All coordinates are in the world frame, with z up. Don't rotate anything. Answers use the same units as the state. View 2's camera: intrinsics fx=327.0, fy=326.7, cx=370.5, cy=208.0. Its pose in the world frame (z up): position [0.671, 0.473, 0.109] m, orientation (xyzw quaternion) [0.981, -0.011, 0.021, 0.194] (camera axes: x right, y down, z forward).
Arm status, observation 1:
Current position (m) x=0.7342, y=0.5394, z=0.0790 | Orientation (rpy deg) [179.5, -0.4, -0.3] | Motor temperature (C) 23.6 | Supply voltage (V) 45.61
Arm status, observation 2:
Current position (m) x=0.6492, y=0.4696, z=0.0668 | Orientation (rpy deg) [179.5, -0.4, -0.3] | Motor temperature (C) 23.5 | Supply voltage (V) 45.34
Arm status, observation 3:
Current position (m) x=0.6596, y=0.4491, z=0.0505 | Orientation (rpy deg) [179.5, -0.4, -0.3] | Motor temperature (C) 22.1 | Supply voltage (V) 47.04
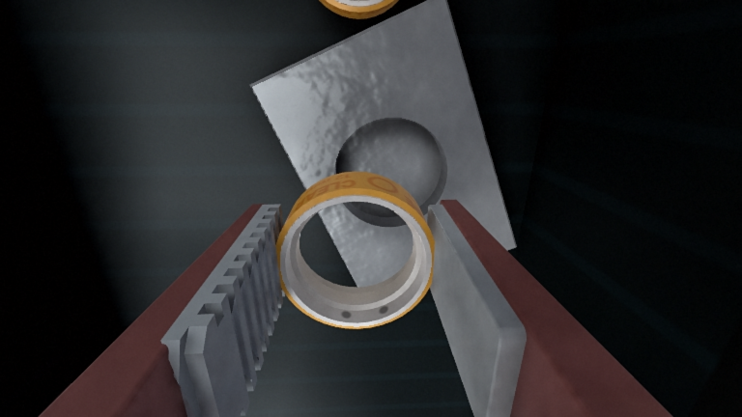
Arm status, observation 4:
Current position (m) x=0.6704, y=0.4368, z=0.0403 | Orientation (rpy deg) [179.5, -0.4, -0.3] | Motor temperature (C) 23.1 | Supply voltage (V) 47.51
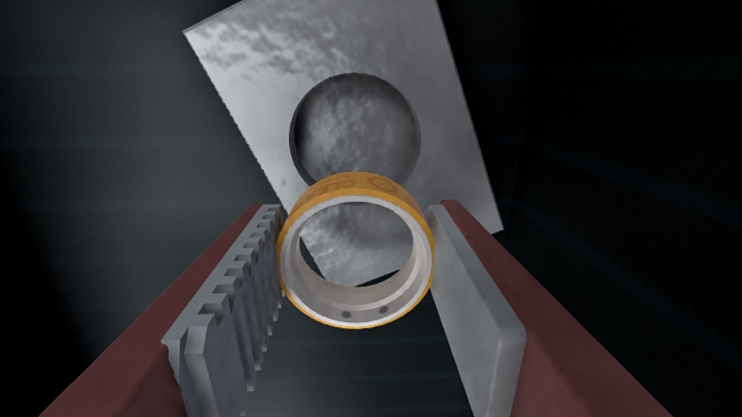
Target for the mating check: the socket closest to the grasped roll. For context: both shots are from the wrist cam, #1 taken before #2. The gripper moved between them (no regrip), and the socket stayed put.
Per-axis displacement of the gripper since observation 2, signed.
x=0.0212, y=-0.0328, z=-0.0265
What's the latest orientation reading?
[179.5, -0.4, -0.3]
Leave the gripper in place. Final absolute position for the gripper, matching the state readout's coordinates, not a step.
x=0.6704, y=0.4368, z=0.0403
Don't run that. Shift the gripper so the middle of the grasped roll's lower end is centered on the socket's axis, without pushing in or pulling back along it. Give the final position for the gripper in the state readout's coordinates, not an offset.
x=0.6708, y=0.4569, z=0.0403
